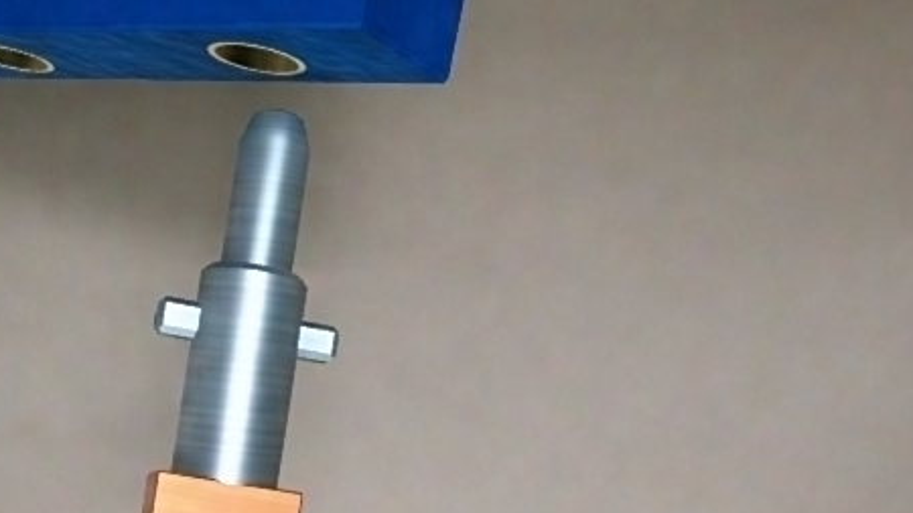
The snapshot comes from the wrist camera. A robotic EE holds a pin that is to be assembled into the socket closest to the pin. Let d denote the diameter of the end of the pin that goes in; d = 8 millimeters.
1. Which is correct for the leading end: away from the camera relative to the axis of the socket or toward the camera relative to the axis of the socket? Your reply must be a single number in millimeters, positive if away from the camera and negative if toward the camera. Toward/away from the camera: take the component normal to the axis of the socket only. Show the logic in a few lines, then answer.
Leading end at [279, 116], socket at [256, 58]
Gap along the axis ≈ 5.3 mm
Pushed straight in, it lands at [288, 68]
Its miss has a component of 2.8 px away from the camera
Scale that way ≈ 2.32 px/mm
Offset = 2.8 / 2.32 = 1.2 mm
So: 1.2

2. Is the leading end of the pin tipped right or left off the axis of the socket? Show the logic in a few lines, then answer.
Leading end at [279, 116]
30 mm back along its center line: [238, 385]
If it were straight, that would be at [230, 384]
The difference has a component of 8.0 px right
At about 8.95 px/mm, that's 8.0 / 8.95 = 0.9 mm
Its back end leans asin(0.9 / 30) = 2° that way, so its leading end points left
So: Left

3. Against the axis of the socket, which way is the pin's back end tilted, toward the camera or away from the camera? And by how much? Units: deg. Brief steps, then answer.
If it were straight, the pin would be seen about 78° from end-on
It's seen about 74° from end-on
Its back end leans 78 - 74 = 4° toward the camera, so its leading end points away from the camera
So: Toward, 4 degrees

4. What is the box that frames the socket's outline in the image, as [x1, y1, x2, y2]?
[214, 44, 298, 72]

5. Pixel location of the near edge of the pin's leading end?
[281, 107]

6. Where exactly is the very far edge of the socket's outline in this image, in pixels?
[255, 69]

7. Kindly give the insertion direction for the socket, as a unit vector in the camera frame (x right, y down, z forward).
[0.18, -0.98, -0.10]

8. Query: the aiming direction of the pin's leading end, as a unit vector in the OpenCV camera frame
[0.15, -0.99, -0.02]
